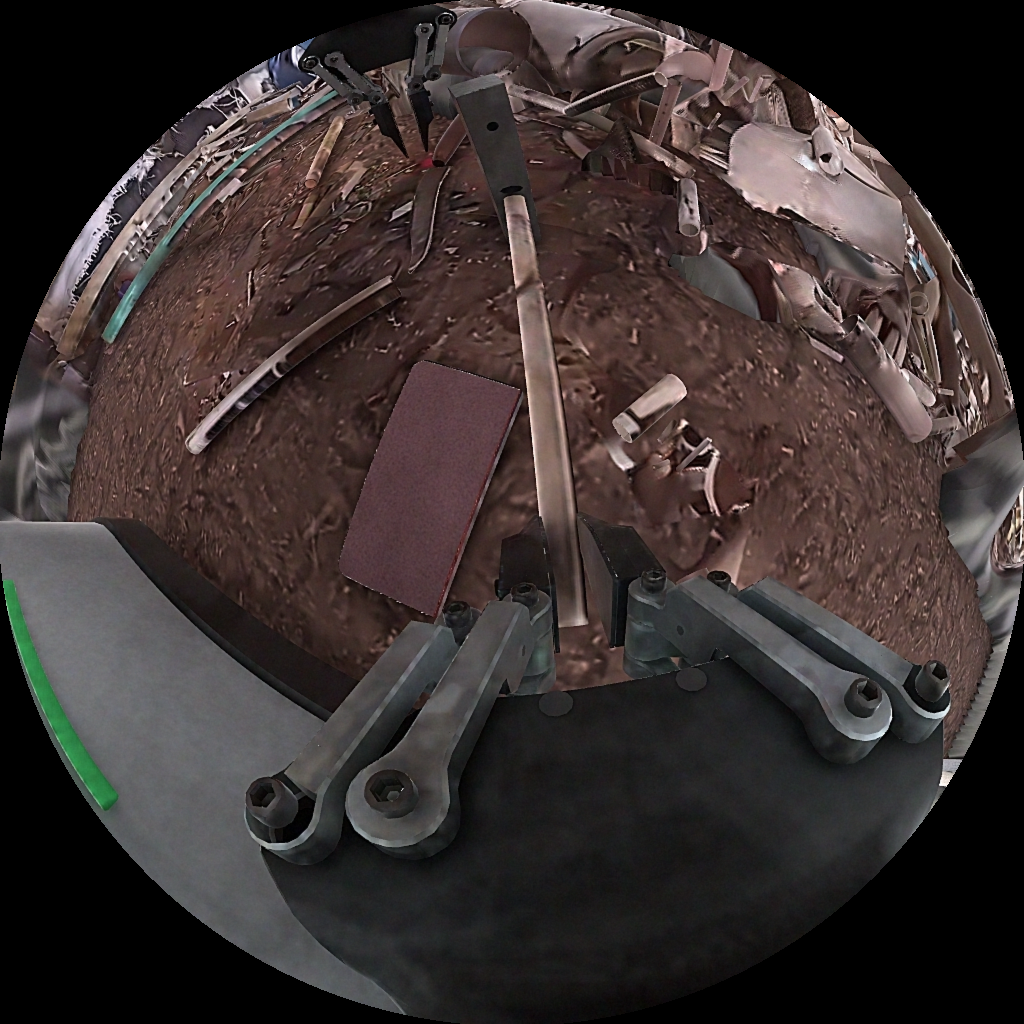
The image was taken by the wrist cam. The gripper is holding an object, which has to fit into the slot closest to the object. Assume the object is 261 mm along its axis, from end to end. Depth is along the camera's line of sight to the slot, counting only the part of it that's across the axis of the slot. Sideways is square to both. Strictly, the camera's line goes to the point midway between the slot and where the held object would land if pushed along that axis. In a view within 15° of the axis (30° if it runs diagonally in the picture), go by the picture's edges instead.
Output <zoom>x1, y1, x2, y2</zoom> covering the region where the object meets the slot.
<zoom>450, 160, 550, 260</zoom>
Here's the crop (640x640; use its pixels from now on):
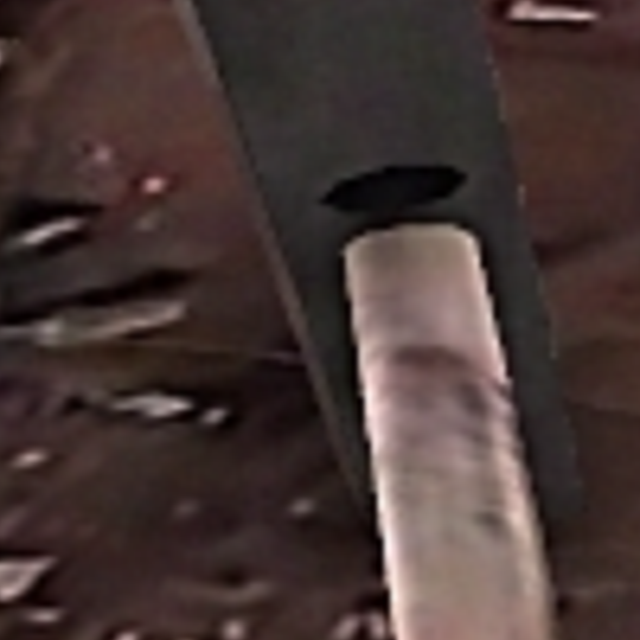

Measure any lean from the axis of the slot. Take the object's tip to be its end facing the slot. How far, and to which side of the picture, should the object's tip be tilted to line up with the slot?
8° to the left

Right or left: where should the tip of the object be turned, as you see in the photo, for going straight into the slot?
left

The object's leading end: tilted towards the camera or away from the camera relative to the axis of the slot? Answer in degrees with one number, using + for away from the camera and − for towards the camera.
15

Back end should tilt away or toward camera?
away

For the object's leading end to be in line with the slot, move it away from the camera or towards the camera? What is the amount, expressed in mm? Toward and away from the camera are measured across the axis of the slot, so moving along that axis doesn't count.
away, 0.7 mm
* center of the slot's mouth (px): (394, 188)
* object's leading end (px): (408, 242)
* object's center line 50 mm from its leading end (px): (448, 456)
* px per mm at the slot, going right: 8.9
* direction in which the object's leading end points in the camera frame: [-0.07, -0.97, 0.22]
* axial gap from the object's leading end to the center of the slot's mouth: 11.3 mm
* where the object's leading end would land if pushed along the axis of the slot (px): (379, 190)
